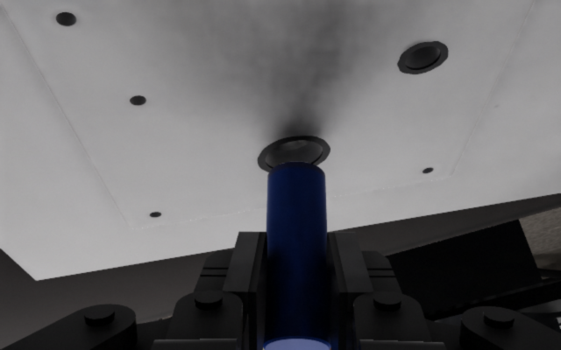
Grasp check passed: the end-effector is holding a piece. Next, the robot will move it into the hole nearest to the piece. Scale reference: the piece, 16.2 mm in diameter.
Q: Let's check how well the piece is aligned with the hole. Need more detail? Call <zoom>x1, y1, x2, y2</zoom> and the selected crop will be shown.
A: <zoom>130, 10, 470, 350</zoom>
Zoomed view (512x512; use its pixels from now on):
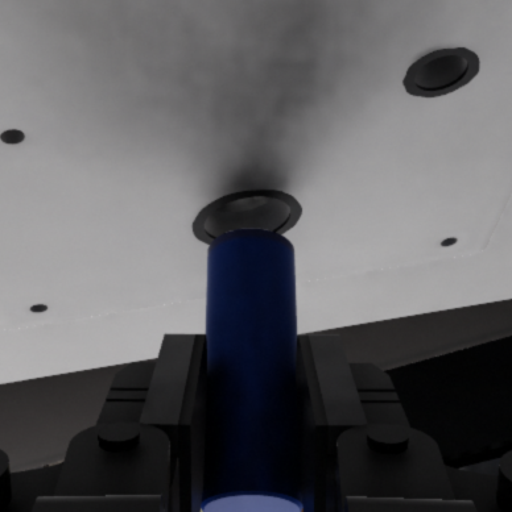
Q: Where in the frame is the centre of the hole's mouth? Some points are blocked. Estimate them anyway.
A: (247, 220)
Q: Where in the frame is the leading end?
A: (251, 250)
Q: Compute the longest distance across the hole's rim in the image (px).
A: 88 px
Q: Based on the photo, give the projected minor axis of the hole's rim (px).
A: 43 px
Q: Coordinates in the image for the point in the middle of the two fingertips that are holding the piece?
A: (251, 406)
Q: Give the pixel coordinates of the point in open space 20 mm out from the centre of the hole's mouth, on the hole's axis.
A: (267, 312)
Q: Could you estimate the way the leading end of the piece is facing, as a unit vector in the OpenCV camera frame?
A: [0.01, -0.84, 0.54]
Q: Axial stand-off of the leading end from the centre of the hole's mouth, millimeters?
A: 9 mm
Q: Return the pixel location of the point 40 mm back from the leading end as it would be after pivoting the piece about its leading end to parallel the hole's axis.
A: (294, 458)
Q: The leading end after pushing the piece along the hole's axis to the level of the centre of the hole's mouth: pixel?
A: (242, 210)
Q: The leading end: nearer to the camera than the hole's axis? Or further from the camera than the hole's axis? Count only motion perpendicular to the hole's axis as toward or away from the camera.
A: nearer
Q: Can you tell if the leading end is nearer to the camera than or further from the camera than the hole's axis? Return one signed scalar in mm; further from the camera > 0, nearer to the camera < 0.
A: -4
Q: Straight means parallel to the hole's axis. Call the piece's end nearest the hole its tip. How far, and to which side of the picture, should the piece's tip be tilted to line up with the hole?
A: 10° to the left
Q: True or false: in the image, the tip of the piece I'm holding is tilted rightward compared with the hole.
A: True
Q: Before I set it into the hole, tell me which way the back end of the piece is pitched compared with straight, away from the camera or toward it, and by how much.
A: Toward the camera by 5°
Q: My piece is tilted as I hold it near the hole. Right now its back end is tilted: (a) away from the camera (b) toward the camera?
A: b
